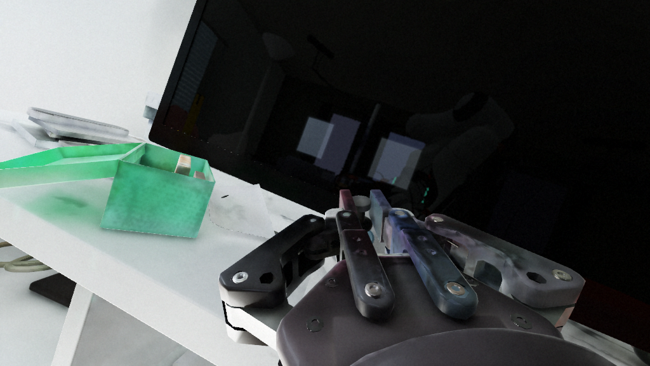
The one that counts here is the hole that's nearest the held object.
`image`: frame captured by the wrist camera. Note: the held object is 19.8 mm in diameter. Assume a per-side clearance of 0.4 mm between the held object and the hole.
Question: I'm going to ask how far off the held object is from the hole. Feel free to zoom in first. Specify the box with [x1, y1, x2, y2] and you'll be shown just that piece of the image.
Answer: [310, 180, 410, 280]
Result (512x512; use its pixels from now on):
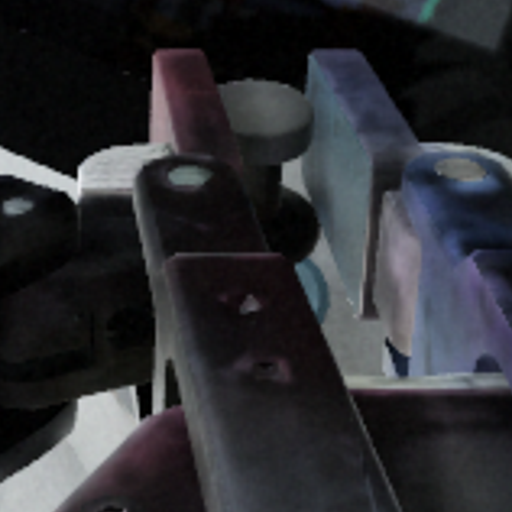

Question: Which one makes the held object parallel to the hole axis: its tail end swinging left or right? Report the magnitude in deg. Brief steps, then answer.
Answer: Leading end at [251, 232]
20 mm back along its center line: [256, 117]
If it were straight, that would be at [256, 130]
The difference has a component of 0.1 px left
At about 7.21 px/mm, that's 0.1 / 7.21 = 0.0 mm
Its tail end leans asin(0.0 / 20) = 0° that way
So: 0 deg

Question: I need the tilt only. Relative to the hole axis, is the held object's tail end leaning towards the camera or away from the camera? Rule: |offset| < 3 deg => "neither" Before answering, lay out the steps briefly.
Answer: If it were straight, the held object would be seen about 45° from end-on
It's seen about 53° from end-on
Its tail end leans 53 - 45 = 8° away from the camera, so its leading end points towards the camera
So: away
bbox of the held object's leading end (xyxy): [184, 194, 319, 275]
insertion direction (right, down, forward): [0.05, 0.82, 0.57]
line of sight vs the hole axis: 42 deg
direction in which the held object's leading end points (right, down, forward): [0.03, 0.90, 0.44]
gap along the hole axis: 12.1 mm
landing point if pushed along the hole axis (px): [249, 288]
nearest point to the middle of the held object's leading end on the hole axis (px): [253, 235]
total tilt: 9 deg
